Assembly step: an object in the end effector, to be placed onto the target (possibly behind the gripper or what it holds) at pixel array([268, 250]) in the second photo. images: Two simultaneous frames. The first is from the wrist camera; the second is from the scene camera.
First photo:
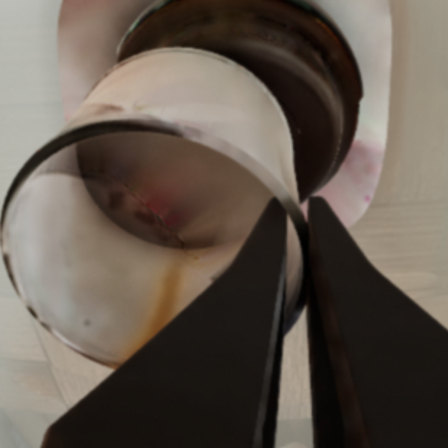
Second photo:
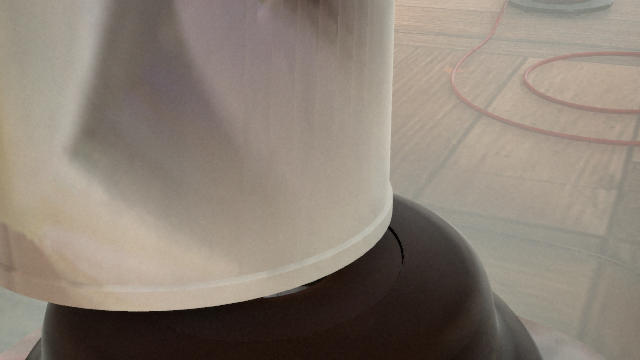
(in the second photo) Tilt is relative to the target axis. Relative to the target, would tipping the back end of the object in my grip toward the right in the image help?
No

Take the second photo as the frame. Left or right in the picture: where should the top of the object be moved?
Left

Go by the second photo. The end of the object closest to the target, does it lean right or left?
It leans left.

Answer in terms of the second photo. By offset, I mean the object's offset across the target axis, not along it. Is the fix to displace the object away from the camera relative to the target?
No

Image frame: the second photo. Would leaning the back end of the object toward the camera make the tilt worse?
No

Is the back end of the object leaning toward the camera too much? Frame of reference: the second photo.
No

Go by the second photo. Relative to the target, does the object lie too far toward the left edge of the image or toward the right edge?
It lies too far toward the left edge.

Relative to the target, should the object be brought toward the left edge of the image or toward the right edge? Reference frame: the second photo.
It should be brought toward the right edge.
